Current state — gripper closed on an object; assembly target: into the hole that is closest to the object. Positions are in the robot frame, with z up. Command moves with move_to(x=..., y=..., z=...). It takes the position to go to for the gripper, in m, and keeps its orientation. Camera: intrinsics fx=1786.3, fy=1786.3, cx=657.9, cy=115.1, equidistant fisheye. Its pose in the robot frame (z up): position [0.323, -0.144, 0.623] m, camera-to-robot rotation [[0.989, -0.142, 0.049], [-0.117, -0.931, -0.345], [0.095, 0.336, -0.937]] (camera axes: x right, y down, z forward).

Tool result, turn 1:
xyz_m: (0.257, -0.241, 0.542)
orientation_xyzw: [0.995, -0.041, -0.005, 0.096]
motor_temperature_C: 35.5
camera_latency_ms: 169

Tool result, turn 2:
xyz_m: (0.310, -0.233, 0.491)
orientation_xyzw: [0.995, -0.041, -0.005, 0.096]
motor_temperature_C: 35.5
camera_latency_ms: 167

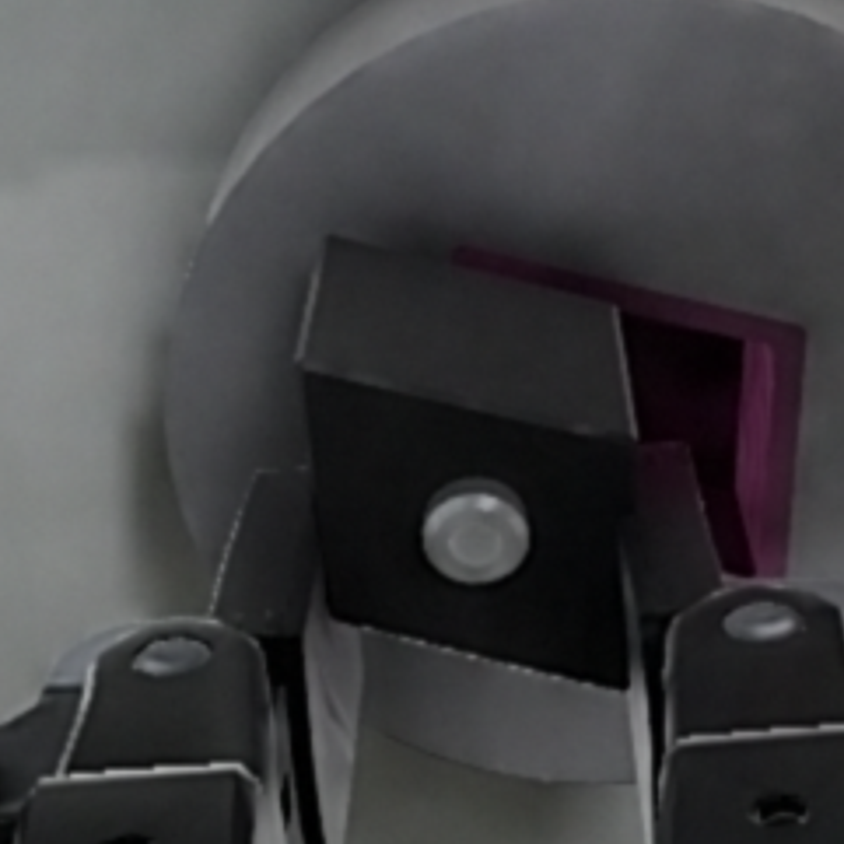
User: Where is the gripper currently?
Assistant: (0.310, -0.233, 0.491)
